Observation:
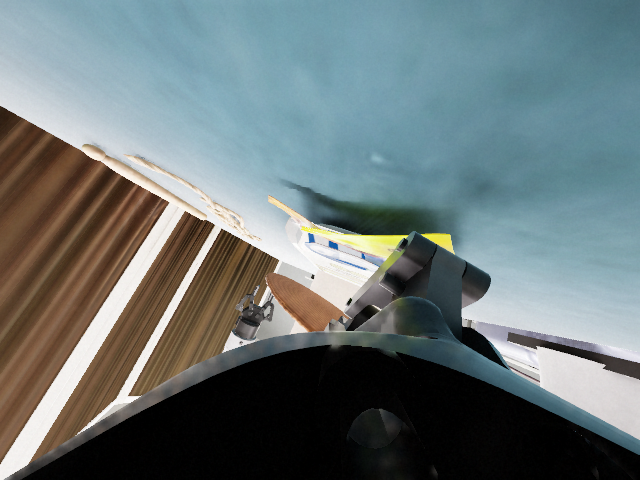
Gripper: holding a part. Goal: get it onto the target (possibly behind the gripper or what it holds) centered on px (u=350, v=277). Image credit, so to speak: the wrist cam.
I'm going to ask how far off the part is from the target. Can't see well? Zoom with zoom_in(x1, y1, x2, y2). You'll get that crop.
zoom_in(210, 180, 500, 470)
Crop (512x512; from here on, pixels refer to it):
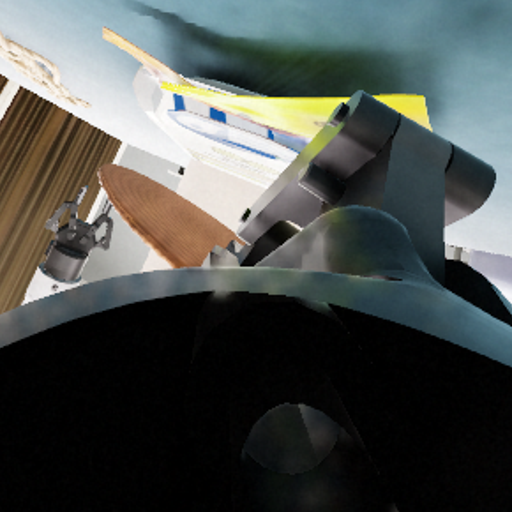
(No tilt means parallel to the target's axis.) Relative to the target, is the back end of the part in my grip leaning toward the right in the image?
No
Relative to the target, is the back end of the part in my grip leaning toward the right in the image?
No
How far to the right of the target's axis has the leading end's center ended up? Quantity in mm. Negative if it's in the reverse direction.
-1
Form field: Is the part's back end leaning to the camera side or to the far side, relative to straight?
The back end leans 3° to the far side.
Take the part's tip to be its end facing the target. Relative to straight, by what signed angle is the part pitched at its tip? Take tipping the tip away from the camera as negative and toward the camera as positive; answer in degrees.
+3°
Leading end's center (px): (220, 242)
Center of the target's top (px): (248, 171)
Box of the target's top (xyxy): [131, 103, 401, 205]
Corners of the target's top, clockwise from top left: (131, 103), (401, 205), (306, 205), (190, 158)
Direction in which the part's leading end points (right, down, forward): [0.56, -0.82, 0.12]
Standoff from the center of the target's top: 44 mm
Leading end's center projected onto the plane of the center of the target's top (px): (246, 169)
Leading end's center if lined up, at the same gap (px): (222, 242)
